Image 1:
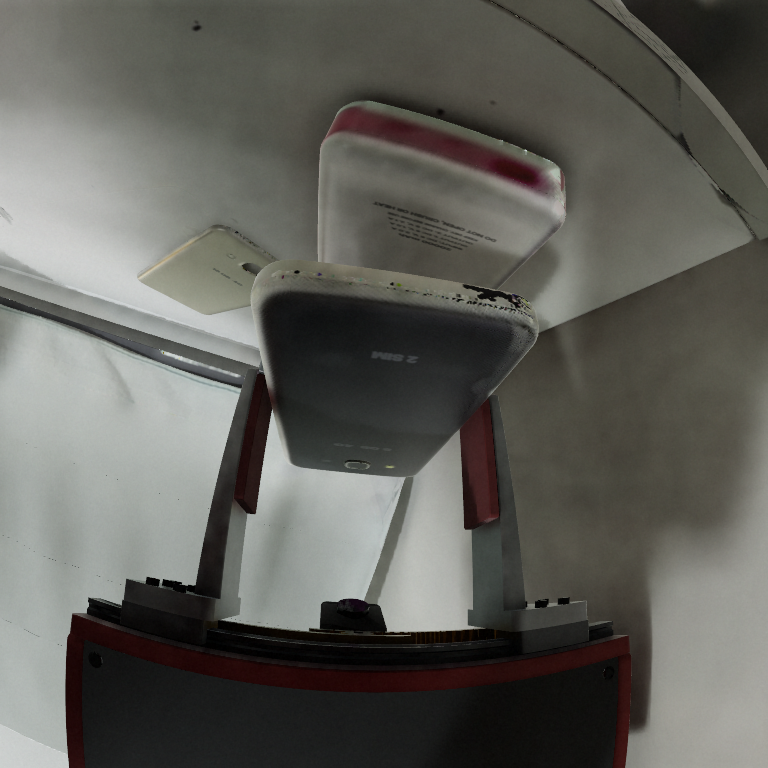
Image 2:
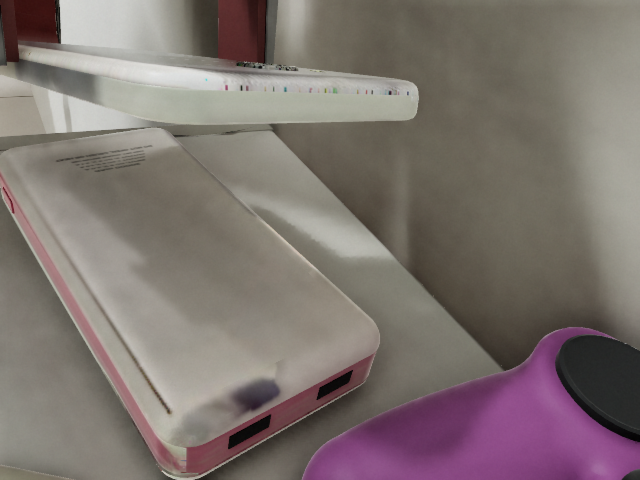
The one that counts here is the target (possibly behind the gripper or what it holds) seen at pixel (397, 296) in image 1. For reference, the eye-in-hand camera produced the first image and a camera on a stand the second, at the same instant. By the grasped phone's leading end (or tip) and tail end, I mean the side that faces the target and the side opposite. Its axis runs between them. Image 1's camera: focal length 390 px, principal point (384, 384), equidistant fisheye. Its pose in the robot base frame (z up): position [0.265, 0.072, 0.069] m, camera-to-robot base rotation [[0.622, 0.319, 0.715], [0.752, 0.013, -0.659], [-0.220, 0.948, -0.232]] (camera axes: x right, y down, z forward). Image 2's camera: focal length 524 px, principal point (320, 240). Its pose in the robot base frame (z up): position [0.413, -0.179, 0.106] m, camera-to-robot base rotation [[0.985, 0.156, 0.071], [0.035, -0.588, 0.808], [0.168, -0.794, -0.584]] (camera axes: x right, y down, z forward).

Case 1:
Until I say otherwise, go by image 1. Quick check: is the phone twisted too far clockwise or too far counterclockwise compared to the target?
counterclockwise
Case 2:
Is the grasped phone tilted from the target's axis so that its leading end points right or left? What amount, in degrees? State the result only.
8.6 degrees left
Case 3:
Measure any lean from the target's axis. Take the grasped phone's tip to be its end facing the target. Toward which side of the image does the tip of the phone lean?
Left
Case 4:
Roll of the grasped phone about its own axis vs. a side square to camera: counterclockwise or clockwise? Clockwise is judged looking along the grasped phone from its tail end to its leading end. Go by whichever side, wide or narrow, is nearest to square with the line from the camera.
Clockwise
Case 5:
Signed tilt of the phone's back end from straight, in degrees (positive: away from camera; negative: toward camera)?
-15.5°
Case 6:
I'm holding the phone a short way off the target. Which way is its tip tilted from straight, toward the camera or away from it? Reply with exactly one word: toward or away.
away
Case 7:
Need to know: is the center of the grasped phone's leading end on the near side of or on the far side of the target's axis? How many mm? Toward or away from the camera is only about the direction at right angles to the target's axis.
3 mm to the near side
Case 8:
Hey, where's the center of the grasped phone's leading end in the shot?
(368, 404)
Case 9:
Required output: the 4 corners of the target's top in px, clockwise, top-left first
(327, 152), (560, 227), (426, 360), (320, 332)
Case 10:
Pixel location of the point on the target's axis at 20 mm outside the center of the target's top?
(387, 339)
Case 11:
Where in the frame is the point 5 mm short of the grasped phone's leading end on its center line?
(367, 416)
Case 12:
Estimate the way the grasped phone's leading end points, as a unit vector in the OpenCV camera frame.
[0.04, -0.88, 0.48]
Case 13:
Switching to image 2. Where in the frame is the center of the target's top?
(167, 226)
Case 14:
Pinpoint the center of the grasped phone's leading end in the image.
(157, 87)
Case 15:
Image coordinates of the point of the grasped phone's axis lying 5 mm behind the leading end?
(156, 69)
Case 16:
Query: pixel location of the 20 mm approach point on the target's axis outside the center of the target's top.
(167, 176)
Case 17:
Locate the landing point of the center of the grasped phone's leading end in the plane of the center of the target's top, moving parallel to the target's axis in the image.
(159, 222)
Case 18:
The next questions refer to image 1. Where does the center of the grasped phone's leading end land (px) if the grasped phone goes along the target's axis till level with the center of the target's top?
(395, 292)
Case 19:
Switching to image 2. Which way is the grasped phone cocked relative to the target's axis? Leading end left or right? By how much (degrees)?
0.3 degrees right
